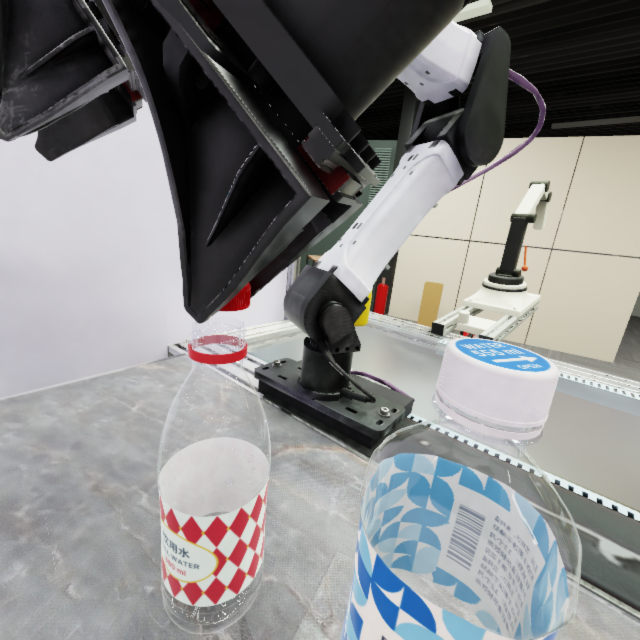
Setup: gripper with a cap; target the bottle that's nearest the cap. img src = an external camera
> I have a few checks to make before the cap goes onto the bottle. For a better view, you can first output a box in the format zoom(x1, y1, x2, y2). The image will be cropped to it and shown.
zoom(170, 250, 270, 350)
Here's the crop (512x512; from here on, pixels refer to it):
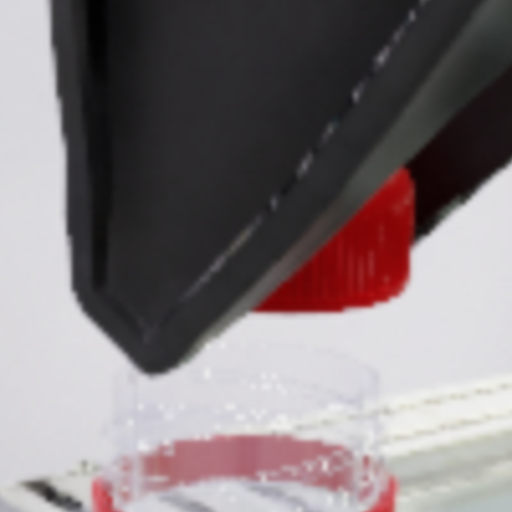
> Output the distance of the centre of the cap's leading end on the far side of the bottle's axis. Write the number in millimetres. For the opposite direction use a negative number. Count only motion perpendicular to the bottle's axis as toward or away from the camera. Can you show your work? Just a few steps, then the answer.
Bottom at [261, 268], bottle at [250, 376]
Gap along the axis ≈ 8.4 mm
Pushed straight on, it lands at [260, 350]
Its miss has a component of 25.8 px to the far side
Scale that way ≈ 2.98 px/mm
Offset = 25.8 / 2.98 = 8.7 mm
Answer: 8.7
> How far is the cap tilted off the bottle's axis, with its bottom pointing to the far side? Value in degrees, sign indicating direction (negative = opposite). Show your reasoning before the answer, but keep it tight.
If it were straight, the cap would be seen about 76° from end-on
It's seen about 73° from end-on
Its upper end leans 76 - 73 = 3° to the near side, so its bottom points to the far side
Answer: 3
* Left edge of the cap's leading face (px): [106, 258]
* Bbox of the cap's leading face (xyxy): [106, 227, 409, 315]
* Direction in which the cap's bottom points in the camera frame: [-0.15, 0.94, 0.31]
